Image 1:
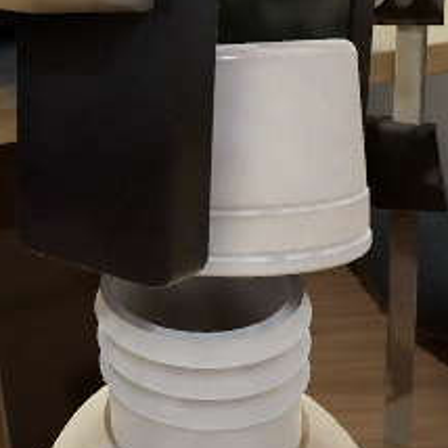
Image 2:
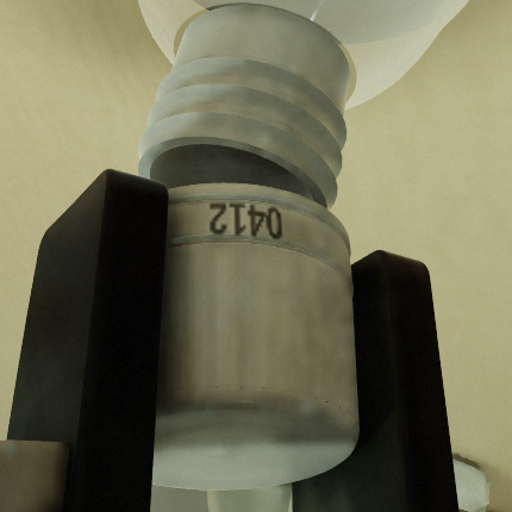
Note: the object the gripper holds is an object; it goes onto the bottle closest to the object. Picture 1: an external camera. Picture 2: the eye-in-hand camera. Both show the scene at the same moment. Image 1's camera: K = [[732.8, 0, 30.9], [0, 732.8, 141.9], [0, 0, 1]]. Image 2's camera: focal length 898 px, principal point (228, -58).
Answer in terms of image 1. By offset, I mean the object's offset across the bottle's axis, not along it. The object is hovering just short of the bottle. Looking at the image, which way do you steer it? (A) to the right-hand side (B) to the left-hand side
B
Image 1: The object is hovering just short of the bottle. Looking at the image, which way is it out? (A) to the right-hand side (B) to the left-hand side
A
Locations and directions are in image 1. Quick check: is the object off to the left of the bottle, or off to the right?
It's off to the right.
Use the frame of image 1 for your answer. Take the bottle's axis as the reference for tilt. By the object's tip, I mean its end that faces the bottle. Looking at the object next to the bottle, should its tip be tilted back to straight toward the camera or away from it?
Its tip should be tilted back away from the camera.
